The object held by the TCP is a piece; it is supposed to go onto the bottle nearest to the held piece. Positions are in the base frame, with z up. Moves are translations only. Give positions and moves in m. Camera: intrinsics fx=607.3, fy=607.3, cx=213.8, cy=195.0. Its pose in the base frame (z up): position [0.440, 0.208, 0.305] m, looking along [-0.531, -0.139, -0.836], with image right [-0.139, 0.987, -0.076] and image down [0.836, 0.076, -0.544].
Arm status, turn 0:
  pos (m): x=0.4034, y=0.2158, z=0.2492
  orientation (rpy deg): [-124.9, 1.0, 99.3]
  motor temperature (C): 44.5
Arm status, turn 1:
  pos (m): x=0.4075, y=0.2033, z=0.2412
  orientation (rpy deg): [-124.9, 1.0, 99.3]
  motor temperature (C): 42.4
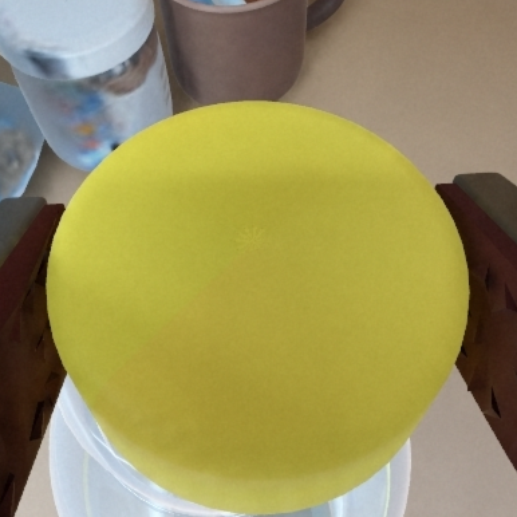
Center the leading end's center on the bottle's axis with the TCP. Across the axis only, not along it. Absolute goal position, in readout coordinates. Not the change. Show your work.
Now at x=0.4075, y=0.2033, z=0.2412
Move by x=0.0006, y=-0.0063, z=0.0000
x: 0.4075 + 0.0006 = 0.4081
y: 0.2033 - 0.0063 = 0.1970
z: 0.2412 + 0.0000 = 0.2412
So: x=0.4081, y=0.1970, z=0.2412
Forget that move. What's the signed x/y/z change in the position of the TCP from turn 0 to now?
x=0.0041, y=-0.0125, z=-0.0080
